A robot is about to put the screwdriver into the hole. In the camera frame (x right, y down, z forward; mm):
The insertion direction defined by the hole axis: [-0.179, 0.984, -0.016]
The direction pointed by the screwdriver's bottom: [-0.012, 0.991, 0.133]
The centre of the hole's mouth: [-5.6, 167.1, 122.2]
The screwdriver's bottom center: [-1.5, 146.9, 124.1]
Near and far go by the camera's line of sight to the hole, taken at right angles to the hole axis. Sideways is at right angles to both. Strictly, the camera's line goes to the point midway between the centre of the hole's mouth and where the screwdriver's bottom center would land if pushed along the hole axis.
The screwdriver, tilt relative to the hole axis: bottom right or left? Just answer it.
right

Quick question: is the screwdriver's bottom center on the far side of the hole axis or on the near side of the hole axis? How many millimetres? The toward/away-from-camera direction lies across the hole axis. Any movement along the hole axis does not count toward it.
far side, 1.6 mm

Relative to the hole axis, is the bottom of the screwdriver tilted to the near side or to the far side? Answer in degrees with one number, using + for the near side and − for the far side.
-10

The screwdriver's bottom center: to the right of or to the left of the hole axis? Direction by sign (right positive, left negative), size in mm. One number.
+0.2
